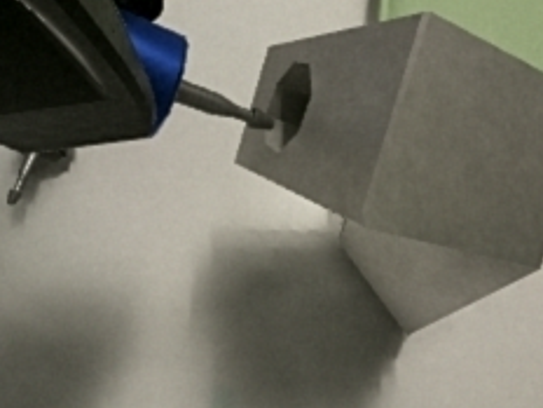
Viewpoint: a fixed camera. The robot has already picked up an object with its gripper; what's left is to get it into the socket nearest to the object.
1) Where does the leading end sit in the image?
(273, 125)
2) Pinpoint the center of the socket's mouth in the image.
(286, 106)
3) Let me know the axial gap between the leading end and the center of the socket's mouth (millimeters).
0.9 mm
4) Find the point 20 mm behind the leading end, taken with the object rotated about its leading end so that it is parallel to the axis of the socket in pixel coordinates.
(166, 90)
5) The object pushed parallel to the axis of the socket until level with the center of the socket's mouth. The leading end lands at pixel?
(277, 126)
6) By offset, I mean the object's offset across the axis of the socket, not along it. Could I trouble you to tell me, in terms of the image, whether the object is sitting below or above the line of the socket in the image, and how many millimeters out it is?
Below, 4.0 mm
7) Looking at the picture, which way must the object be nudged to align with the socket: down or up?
Up
